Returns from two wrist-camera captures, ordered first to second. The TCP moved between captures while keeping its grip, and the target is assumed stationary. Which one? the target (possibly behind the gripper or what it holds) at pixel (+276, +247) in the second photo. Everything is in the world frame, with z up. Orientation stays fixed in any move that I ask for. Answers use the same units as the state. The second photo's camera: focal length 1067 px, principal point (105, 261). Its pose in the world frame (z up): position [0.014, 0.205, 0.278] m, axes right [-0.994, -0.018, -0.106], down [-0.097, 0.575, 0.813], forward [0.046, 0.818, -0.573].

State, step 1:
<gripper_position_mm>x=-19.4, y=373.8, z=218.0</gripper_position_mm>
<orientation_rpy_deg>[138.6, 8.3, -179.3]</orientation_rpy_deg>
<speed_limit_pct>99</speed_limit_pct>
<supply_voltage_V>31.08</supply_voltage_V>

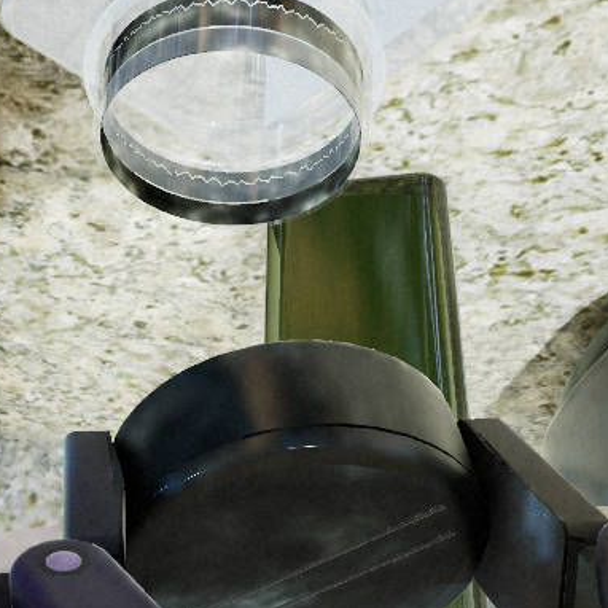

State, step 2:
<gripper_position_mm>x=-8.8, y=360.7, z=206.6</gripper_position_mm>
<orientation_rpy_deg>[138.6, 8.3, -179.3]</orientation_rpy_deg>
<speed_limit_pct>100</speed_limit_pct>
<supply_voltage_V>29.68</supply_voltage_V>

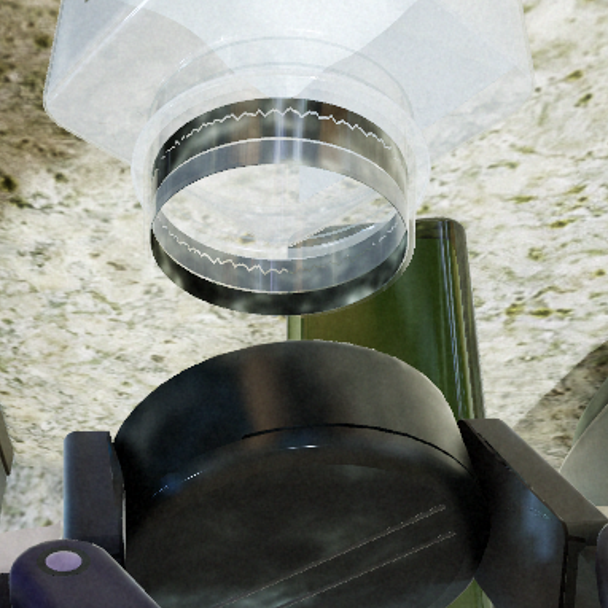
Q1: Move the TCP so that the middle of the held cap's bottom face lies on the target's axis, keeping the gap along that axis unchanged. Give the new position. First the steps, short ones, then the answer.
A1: Now at x=-8.8, y=360.7, z=206.6
Move by x=1.1, y=0.5, z=0.0
x: -8.8 + 1.1 = -7.7
y: 360.7 + 0.5 = 361.2
z: 206.6 + 0.0 = 206.6
Final answer: x=-7.7, y=361.2, z=206.6
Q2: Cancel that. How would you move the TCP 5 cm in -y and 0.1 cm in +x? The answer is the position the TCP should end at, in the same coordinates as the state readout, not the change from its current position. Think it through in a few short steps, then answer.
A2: Now at x=-8.8, y=360.7, z=206.6
Move by x=1.0, y=-50.0, z=0.0
x: -8.8 + 1.0 = -7.8
y: 360.7 - 50.0 = 310.7
z: 206.6 + 0.0 = 206.6
Final answer: x=-7.8, y=310.7, z=206.6
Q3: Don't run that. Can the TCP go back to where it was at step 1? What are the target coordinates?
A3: x=-19.4, y=373.8, z=218.0
